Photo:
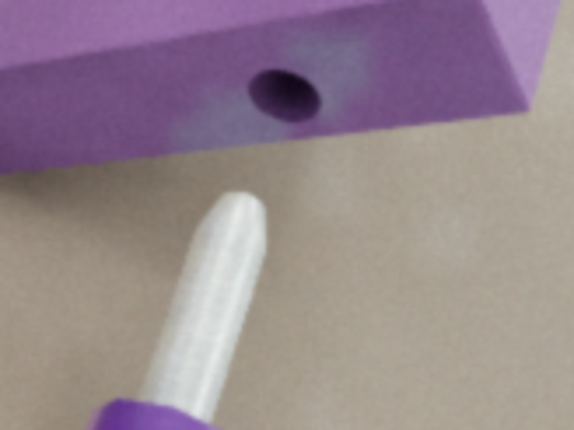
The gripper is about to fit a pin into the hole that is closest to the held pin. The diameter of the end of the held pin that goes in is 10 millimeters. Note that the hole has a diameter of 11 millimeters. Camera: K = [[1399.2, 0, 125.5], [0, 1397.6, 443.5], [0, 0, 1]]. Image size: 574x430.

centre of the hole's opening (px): [284, 96]
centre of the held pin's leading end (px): [243, 203]
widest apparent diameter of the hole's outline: 75 px
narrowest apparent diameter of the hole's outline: 49 px
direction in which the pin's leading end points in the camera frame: [0.30, -0.89, 0.34]
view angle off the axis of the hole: 51 degrees
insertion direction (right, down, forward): [0.33, -0.86, 0.40]
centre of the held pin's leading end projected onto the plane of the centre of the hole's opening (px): [286, 87]
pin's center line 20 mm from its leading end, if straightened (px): [199, 320]
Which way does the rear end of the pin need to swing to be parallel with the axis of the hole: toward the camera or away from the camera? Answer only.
toward
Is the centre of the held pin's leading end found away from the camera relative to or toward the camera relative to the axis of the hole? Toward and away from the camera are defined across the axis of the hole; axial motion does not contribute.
toward
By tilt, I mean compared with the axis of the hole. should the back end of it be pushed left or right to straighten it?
left
